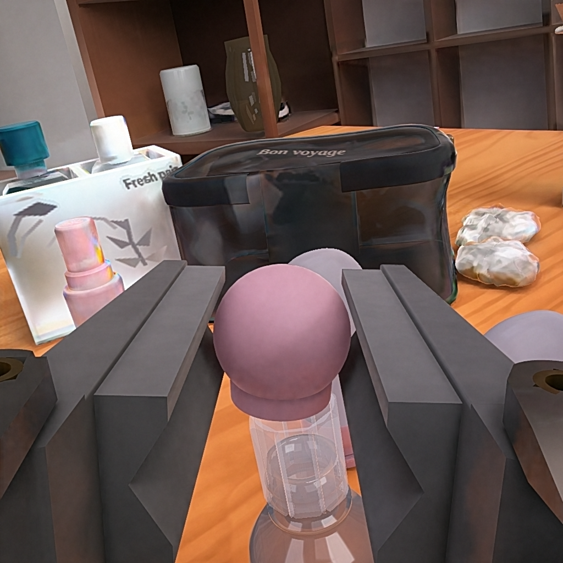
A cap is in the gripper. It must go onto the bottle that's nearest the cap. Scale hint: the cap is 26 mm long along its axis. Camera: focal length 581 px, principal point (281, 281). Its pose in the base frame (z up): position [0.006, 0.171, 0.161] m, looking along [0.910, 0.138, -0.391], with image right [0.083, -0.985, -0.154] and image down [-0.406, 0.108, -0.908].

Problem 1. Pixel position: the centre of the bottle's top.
(292, 405)
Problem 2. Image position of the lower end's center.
(280, 394)
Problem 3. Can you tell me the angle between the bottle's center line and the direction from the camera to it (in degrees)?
54.9
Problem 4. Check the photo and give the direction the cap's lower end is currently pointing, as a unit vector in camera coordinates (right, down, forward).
[-0.02, 0.94, 0.34]
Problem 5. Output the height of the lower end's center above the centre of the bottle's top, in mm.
4.8
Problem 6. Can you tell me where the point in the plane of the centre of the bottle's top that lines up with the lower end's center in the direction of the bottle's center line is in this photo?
(284, 414)
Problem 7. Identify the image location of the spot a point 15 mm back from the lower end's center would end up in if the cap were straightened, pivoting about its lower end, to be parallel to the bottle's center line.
(268, 325)
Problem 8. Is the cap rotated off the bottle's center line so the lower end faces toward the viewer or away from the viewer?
toward
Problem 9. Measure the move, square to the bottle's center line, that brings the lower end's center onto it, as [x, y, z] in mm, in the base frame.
[2.7, -1.4, 0.0]
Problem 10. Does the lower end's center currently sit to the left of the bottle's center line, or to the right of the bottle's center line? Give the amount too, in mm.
1.8 mm left
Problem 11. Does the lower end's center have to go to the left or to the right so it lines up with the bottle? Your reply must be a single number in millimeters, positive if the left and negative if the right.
-1.8
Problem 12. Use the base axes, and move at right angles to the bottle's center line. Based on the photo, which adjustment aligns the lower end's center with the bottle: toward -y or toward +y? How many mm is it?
1.4 mm -y
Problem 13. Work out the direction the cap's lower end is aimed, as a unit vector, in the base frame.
[-0.07, 0.17, -0.98]
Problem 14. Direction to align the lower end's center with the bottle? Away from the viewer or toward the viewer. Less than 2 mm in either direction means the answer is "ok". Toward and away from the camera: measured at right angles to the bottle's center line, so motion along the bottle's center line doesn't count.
away
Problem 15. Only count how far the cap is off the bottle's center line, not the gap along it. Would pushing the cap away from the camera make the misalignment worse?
No
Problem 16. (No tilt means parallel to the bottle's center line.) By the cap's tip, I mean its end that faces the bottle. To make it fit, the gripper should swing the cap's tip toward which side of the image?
Right
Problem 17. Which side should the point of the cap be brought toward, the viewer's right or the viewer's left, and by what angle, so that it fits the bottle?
The viewer's right, 10.2°
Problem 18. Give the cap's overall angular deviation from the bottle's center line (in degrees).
10.5
